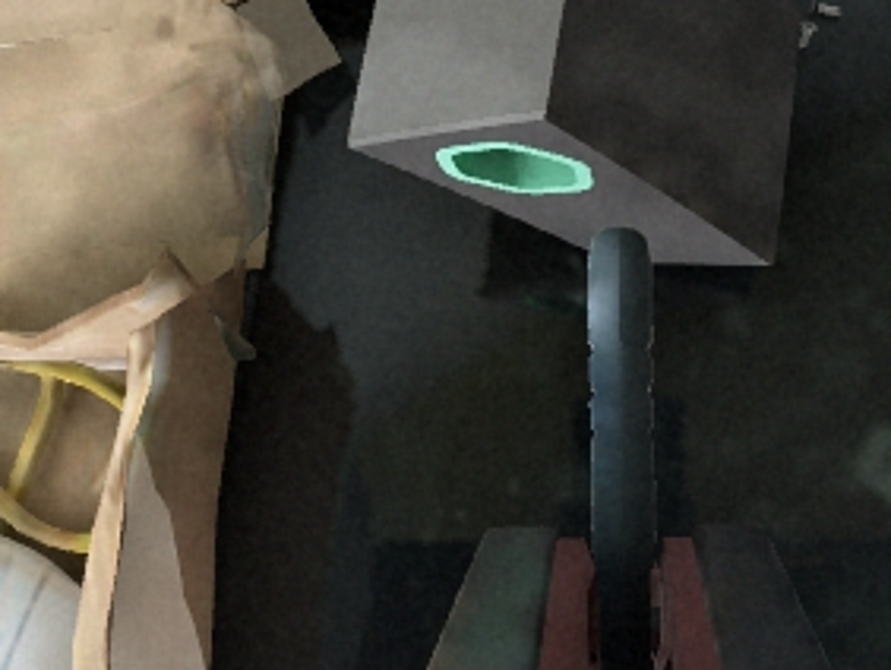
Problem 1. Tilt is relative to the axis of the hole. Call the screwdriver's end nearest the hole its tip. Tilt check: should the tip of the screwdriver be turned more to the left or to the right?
right
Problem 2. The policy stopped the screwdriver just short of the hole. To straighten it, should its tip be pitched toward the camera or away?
Its tip should be pitched toward the camera.
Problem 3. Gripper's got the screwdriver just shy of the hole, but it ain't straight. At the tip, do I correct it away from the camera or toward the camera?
Toward
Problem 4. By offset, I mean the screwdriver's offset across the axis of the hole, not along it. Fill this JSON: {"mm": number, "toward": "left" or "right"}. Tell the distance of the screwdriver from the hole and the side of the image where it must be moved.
{"mm": 8.7, "toward": "left"}
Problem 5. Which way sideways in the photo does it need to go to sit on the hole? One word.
left
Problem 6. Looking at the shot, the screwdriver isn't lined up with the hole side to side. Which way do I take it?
Left
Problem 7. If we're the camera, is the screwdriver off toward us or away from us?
toward us
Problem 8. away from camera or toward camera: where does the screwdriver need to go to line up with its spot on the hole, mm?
away from camera, 4.3 mm
